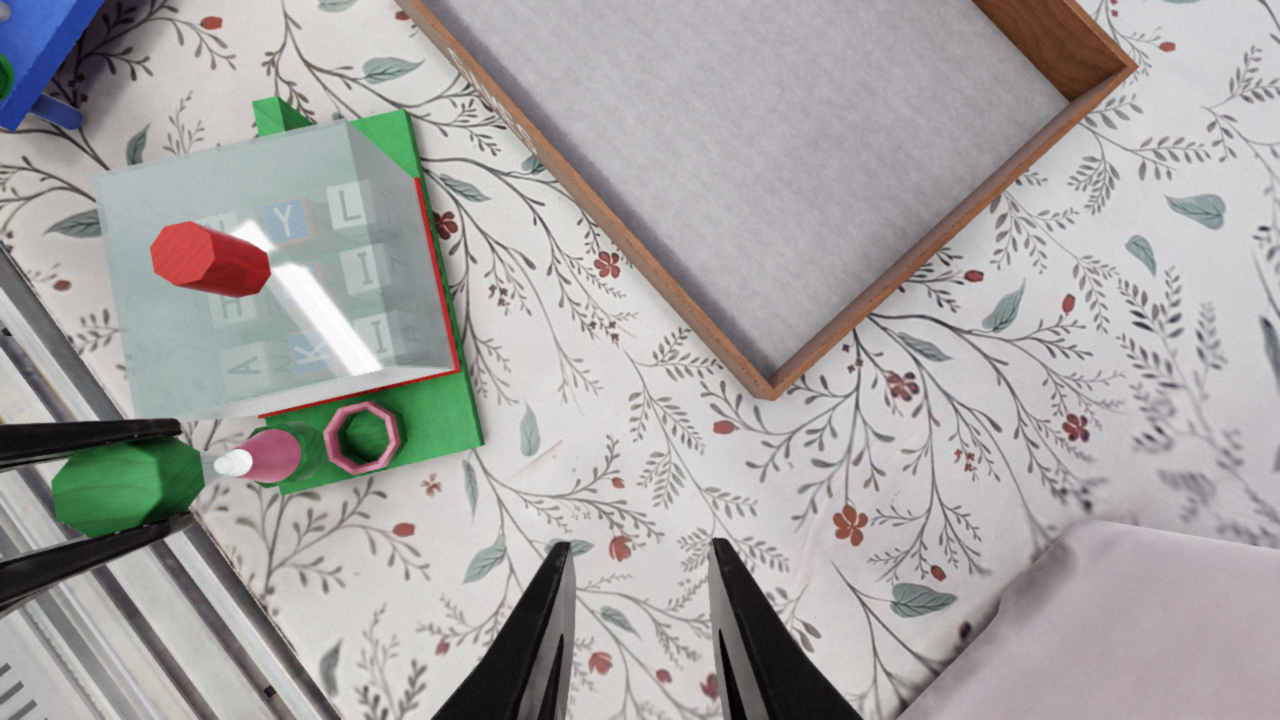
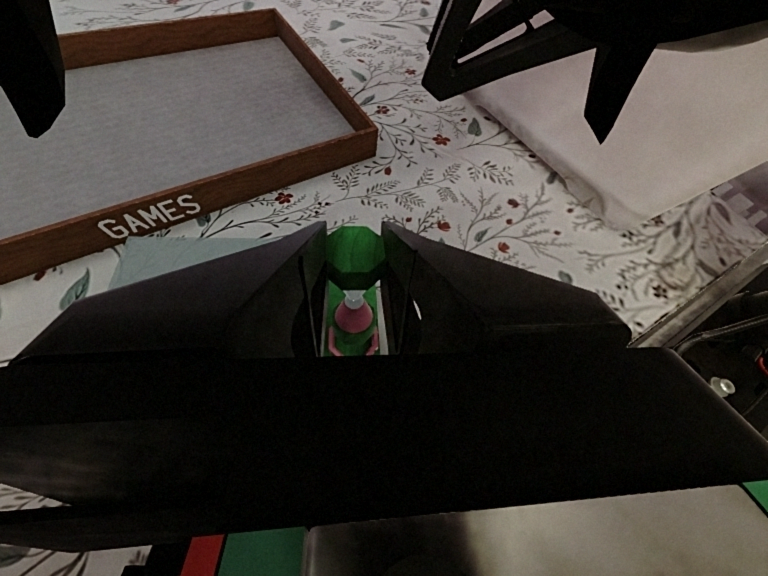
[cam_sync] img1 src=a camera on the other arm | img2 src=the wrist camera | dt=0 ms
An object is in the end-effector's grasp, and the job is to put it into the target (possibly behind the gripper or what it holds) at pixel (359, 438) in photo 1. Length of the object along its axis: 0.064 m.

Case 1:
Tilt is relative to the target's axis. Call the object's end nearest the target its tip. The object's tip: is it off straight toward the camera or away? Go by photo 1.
Away, by 8°.
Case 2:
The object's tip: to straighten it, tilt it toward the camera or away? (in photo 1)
Toward, by 8°.
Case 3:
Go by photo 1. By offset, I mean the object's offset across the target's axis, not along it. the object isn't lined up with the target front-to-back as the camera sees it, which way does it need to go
forward, toward the camera
